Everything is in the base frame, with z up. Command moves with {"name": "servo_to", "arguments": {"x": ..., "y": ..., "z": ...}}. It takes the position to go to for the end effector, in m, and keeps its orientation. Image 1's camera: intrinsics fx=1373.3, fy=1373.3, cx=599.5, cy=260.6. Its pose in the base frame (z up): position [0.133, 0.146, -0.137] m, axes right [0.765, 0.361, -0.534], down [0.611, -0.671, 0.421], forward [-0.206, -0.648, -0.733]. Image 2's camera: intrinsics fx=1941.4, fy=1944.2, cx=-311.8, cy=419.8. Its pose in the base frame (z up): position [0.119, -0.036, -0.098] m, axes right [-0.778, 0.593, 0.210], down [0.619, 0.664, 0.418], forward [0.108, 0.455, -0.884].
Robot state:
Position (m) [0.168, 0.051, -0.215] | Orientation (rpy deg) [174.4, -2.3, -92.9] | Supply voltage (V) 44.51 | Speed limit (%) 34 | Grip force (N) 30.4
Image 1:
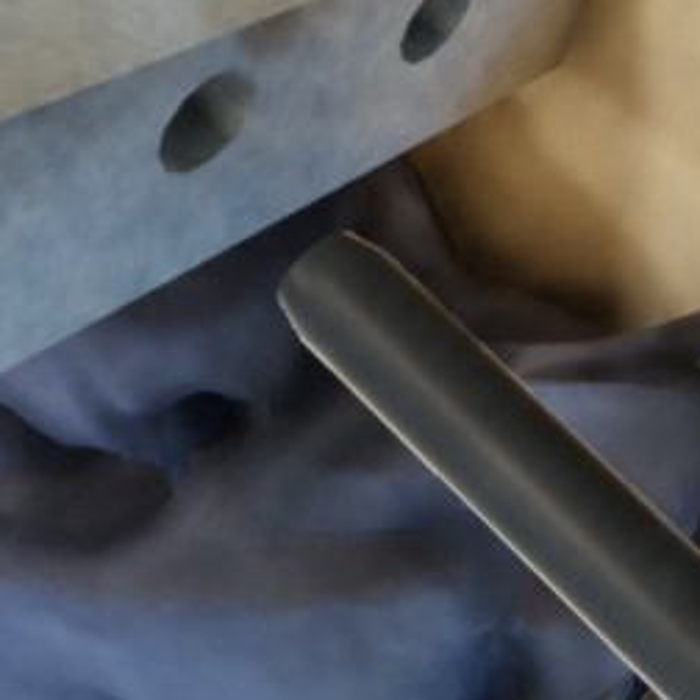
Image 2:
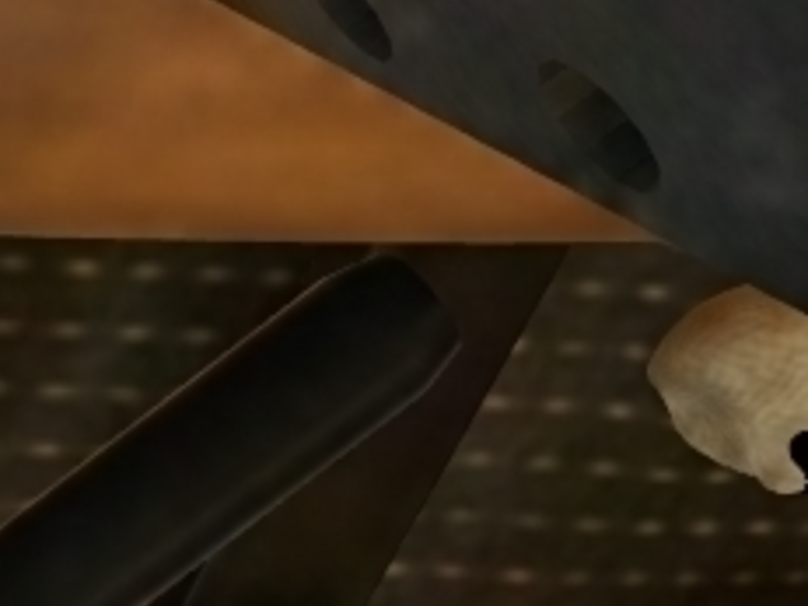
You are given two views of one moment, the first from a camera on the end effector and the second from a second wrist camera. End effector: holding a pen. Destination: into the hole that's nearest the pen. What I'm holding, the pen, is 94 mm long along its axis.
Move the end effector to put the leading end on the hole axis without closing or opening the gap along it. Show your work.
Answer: Now at [0.168, 0.051, -0.215]
Move by [0.000, 0.001, -0.005]
x: 0.168 + 0.000 = 0.168
y: 0.051 + 0.001 = 0.052
z: -0.215 - 0.005 = -0.220
Answer: {"name": "servo_to", "arguments": {"x": 0.168, "y": 0.052, "z": -0.220}}
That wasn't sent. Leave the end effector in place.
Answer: {"name": "servo_to", "arguments": {"x": 0.168, "y": 0.051, "z": -0.215}}
